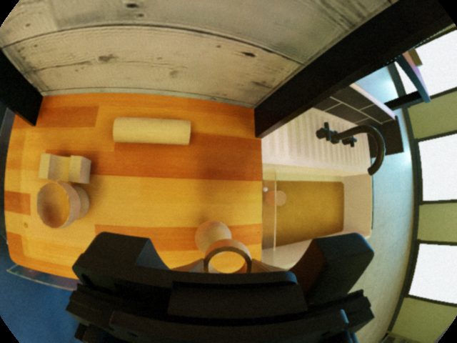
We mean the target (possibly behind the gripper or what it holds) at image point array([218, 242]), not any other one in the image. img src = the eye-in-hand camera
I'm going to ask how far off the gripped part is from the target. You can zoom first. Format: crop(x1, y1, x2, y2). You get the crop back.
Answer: crop(180, 200, 280, 300)
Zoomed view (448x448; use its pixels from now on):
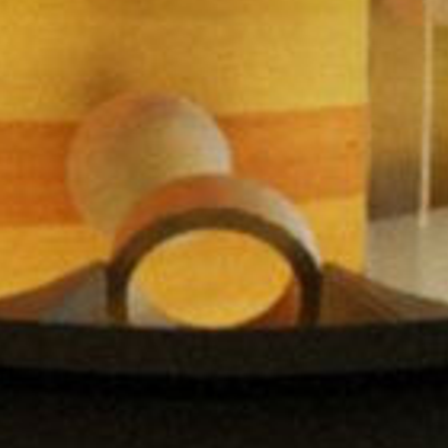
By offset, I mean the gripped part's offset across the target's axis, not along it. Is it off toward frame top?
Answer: No
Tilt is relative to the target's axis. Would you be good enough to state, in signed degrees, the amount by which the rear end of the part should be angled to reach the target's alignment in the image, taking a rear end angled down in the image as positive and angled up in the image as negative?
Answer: -10°
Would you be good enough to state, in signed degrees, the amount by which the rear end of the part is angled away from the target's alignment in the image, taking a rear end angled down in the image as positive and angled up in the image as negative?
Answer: +10°
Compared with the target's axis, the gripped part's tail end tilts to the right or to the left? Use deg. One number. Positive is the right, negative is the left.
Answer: -19
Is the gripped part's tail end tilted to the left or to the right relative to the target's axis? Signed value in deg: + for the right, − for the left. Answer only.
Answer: -19
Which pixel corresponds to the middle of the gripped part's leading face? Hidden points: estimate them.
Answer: x=213, y=263
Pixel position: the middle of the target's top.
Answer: x=173, y=191
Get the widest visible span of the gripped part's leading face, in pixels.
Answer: 204 px
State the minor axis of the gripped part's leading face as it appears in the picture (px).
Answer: 170 px
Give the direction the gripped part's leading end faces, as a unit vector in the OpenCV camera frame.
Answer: [-0.01, -0.06, 1.00]
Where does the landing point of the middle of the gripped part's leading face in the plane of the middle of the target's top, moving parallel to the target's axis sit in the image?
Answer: x=174, y=226
